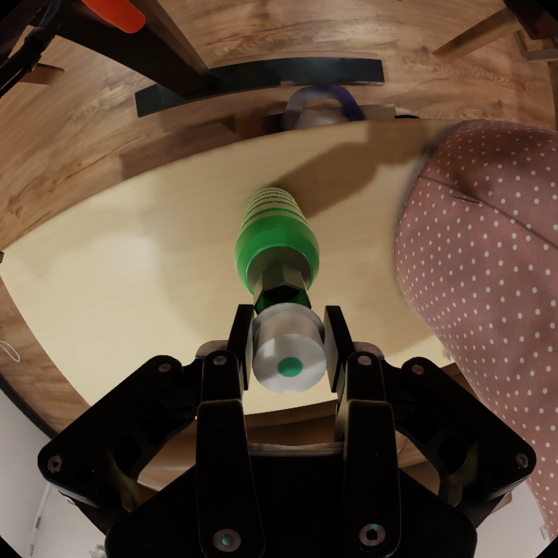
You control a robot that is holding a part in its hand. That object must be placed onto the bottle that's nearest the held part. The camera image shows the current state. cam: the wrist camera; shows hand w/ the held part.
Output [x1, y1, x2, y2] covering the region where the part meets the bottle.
[190, 270, 350, 430]
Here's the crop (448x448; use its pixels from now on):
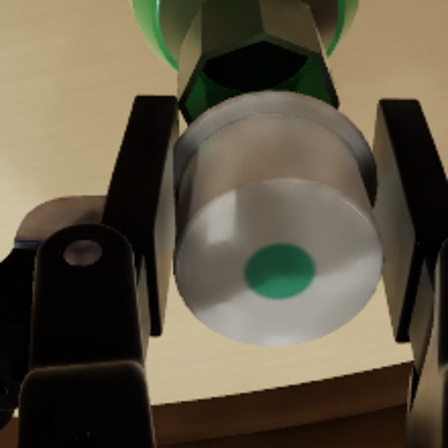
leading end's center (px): x=270, y=187
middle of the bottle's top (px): x=258, y=105
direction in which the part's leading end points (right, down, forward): [-0.04, -0.31, 0.95]
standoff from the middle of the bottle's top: 14.6 mm
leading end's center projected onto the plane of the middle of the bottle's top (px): x=264, y=136
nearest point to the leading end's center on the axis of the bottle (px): x=265, y=156
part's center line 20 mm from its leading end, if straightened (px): x=281, y=275
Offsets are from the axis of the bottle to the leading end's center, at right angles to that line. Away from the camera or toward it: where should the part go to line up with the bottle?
Toward it
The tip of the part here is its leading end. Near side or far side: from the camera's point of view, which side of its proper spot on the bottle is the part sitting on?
Far side
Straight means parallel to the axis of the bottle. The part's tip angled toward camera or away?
away
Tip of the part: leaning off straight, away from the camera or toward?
Away
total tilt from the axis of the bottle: 9.8°
